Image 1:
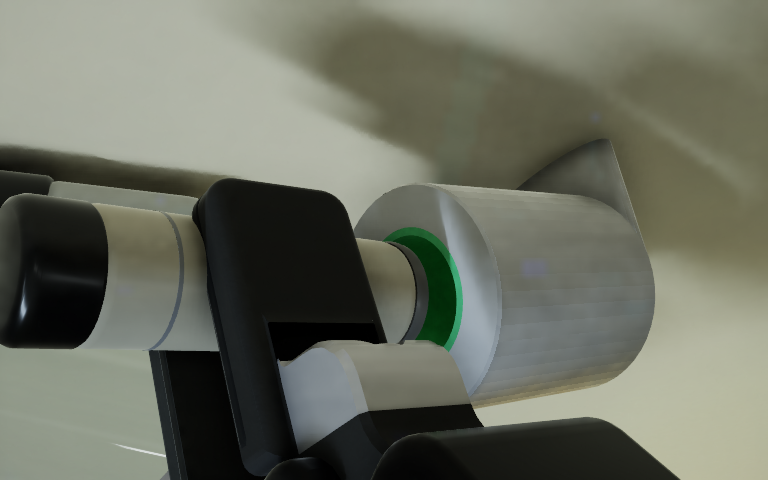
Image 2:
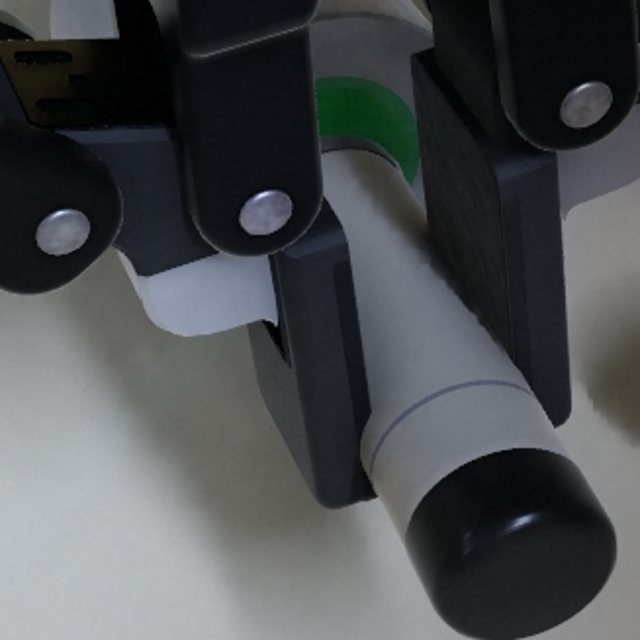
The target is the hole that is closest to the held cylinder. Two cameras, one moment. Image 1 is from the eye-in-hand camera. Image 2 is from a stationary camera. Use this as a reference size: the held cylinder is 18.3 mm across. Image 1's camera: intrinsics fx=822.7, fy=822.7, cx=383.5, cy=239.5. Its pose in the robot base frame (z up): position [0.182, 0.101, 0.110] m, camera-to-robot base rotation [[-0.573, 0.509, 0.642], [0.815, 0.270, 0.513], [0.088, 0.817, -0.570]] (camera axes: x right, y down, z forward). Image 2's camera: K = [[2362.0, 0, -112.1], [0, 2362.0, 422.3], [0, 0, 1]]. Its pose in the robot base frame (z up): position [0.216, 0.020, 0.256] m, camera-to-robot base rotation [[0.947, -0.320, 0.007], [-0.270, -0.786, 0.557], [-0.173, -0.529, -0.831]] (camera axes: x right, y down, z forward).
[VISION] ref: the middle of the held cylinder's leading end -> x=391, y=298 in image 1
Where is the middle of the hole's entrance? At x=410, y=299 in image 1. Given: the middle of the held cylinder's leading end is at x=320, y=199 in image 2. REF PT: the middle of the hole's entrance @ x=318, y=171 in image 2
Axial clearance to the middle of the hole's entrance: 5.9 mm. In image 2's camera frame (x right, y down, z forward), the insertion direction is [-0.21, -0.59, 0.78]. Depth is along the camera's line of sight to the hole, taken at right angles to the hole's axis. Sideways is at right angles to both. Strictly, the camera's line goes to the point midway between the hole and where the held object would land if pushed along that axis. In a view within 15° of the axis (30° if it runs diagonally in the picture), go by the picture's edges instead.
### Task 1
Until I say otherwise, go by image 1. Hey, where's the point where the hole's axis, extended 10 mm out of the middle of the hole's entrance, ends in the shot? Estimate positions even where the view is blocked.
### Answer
x=364, y=301

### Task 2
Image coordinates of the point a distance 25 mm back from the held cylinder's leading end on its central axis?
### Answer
x=260, y=288

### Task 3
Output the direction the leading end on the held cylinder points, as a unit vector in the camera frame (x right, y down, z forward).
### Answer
[0.76, 0.10, 0.65]

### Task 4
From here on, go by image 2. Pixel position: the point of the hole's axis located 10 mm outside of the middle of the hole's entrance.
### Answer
x=350, y=217

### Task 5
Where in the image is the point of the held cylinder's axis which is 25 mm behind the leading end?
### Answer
x=399, y=342

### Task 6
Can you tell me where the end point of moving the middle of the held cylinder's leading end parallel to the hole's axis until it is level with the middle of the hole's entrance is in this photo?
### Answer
x=302, y=172

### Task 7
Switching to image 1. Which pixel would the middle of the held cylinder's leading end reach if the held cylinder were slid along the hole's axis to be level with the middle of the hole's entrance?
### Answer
x=417, y=297

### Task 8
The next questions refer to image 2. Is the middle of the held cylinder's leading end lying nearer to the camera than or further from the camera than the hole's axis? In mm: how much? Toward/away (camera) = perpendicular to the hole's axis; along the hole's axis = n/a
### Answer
1.1 mm nearer

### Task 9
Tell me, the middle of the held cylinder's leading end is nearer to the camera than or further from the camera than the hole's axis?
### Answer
nearer

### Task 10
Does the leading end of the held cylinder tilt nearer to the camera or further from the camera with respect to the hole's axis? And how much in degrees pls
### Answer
4° nearer

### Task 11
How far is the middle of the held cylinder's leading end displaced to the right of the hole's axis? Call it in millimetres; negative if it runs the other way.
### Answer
-1.5

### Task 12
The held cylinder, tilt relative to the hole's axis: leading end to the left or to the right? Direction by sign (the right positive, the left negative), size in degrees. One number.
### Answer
3

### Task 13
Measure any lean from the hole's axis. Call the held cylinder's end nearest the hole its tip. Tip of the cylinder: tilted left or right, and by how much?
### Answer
Right by 3°
